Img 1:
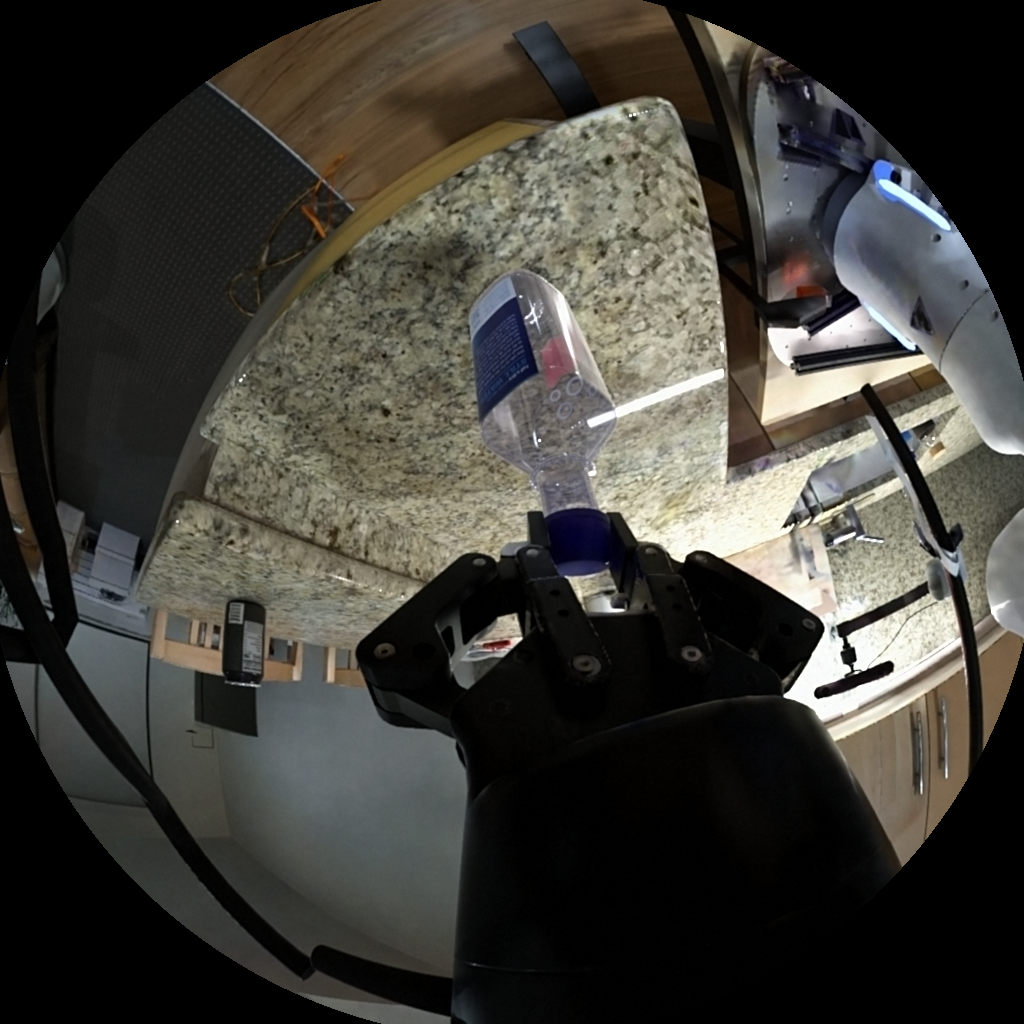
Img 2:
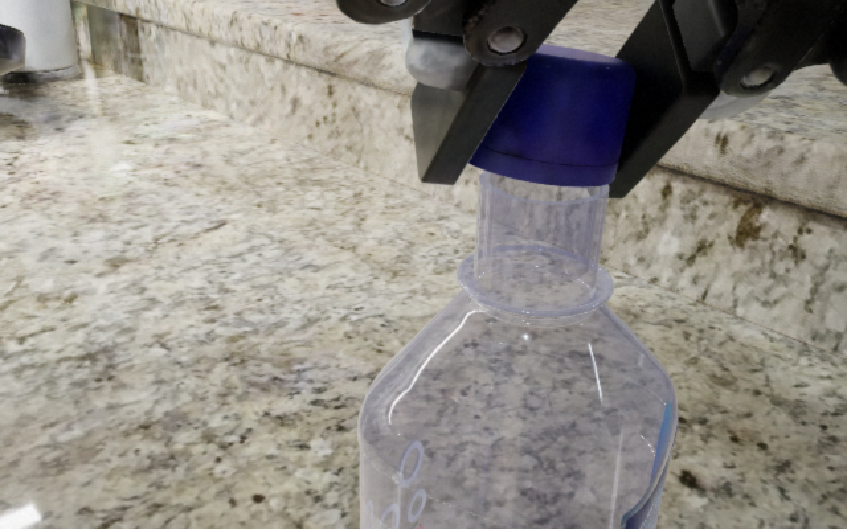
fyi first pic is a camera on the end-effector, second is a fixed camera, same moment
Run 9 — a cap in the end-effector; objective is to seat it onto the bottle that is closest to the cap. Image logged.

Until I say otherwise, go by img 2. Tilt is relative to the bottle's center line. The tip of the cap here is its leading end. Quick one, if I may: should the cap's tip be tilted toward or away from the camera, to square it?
Away
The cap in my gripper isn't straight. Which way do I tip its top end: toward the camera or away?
Toward the camera.
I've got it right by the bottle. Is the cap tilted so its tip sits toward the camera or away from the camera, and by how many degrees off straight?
Tip toward the camera, 5°
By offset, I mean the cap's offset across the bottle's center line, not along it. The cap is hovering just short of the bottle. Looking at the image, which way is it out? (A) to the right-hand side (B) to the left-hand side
B
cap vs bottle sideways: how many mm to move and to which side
2 mm, right
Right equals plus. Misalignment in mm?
-2 mm
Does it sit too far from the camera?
Yes.
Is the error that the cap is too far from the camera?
Yes
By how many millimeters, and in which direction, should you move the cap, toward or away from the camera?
2 mm toward the camera
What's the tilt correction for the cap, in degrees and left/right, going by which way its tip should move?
6° right
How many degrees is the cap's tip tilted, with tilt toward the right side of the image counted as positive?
-6°
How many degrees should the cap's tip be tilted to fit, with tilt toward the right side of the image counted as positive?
6°
